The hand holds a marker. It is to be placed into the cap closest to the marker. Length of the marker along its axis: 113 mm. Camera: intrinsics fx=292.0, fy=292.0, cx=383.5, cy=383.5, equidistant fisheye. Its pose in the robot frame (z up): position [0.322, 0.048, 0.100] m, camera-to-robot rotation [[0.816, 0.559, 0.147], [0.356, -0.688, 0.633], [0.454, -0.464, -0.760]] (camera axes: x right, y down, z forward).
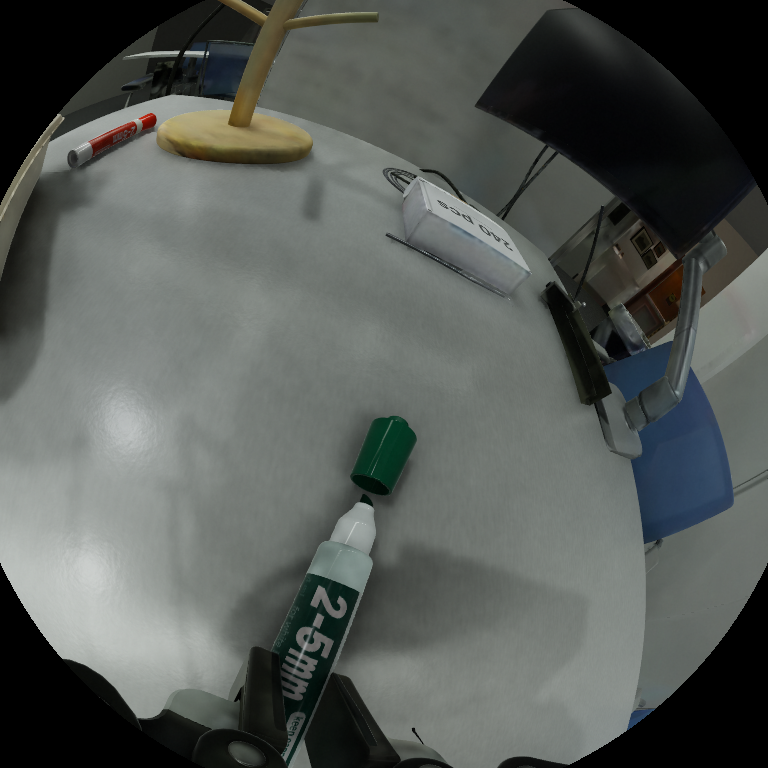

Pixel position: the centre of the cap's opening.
(370,485)
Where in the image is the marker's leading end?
(366,495)
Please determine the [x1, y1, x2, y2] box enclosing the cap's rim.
[352, 474, 388, 494]
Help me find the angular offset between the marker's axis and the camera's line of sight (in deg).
63 degrees
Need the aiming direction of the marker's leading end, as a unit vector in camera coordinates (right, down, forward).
[0.28, -0.60, 0.75]
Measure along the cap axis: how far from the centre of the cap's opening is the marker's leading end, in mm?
3.1 mm
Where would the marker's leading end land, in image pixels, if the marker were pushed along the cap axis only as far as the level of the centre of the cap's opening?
(369,487)
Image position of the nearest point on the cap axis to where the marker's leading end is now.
(367,493)
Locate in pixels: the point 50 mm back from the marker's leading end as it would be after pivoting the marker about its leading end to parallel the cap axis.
(304,627)
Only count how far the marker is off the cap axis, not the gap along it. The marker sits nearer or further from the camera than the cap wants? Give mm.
Further, 2.6 mm.
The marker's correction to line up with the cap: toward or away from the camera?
Toward
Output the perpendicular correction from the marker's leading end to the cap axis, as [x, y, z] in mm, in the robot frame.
[-1.0, 0.0, 2.5]
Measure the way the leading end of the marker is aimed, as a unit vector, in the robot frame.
[0.01, 0.99, -0.16]
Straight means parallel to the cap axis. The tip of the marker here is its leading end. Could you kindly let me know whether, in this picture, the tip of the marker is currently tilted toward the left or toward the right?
The tip is tilted toward the left.
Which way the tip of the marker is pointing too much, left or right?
It points too much to the left.
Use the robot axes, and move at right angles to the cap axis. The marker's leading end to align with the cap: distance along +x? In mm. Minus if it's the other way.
-1.0
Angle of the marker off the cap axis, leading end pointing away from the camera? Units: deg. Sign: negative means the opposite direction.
9
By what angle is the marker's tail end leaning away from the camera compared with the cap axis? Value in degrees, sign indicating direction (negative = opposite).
-9
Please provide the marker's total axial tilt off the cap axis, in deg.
9 degrees
